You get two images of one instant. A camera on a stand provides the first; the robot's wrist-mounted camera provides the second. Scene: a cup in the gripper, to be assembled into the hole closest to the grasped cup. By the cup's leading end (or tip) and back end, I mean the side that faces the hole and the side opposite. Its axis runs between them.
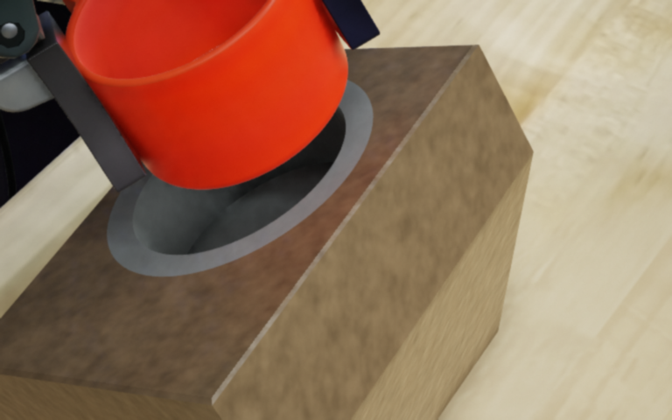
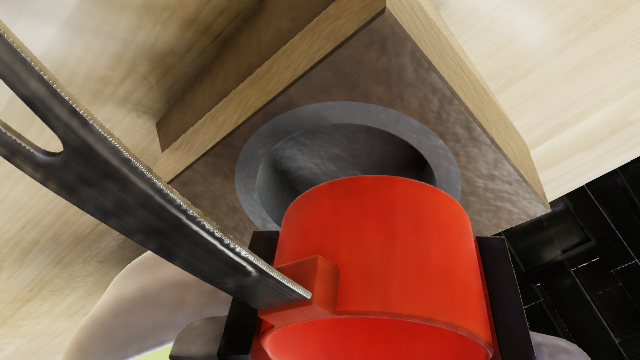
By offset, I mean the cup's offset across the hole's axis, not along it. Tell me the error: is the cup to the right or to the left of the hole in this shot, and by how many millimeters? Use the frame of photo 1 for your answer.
To the right, 9 millimeters

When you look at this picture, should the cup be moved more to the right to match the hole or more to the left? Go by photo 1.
left

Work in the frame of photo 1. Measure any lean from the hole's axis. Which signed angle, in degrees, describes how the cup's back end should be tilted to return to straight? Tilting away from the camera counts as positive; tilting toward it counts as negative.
+9°

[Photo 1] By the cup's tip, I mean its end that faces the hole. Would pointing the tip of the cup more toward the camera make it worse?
No

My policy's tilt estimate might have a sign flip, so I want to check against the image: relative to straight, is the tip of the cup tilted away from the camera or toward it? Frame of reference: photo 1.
The tip is tilted away from the camera.
